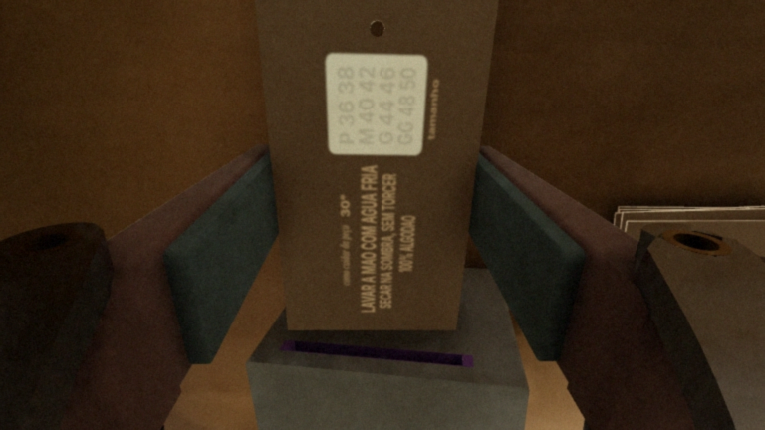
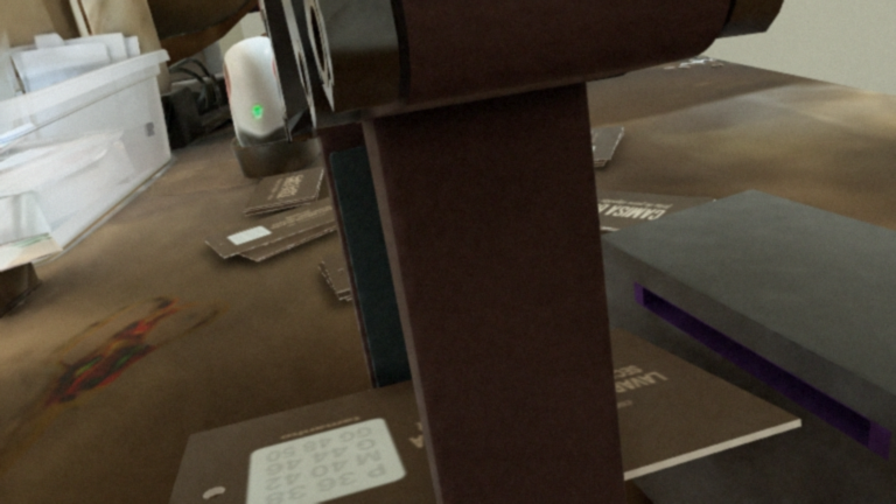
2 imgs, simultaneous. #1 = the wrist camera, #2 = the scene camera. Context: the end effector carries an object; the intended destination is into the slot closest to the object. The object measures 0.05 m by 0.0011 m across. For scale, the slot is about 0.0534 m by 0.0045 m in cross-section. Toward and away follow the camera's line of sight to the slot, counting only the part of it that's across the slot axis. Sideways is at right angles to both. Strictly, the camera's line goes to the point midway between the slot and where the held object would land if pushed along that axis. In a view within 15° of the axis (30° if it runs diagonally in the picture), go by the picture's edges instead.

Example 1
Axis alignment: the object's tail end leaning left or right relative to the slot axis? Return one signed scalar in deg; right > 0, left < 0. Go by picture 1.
2.9
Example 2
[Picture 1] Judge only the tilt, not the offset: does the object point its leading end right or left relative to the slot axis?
Left
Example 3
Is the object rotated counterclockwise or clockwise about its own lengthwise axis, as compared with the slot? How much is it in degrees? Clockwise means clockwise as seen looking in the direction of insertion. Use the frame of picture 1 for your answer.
10.7° counterclockwise
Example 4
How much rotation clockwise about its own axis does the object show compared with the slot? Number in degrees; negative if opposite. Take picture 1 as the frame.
-10.7
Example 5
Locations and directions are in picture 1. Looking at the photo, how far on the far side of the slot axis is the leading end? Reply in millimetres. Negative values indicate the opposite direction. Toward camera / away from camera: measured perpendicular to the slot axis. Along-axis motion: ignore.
-0.1
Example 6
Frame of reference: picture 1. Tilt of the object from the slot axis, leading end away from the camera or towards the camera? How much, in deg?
3.8° away
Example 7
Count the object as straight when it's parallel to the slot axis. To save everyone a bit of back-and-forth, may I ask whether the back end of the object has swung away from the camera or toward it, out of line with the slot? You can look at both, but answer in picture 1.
Toward
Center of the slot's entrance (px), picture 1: (373, 352)
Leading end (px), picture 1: (372, 328)
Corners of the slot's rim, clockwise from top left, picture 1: (294, 341), (462, 355), (462, 365), (288, 350)
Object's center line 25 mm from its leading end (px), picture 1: (373, 256)
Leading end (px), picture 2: (691, 366)
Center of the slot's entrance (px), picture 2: (733, 351)
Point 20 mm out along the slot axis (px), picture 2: (637, 387)
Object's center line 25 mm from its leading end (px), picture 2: (559, 402)
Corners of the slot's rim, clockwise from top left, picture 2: (642, 287), (870, 421), (868, 447), (643, 305)
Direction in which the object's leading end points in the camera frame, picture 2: [0.96, -0.20, 0.22]
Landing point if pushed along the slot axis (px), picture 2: (732, 350)
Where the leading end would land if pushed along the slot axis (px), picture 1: (373, 353)
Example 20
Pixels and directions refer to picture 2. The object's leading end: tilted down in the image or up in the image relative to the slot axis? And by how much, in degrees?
4.7° down
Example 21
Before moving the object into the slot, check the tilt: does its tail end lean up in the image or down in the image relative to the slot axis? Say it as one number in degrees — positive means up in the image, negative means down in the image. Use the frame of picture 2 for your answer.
4.7
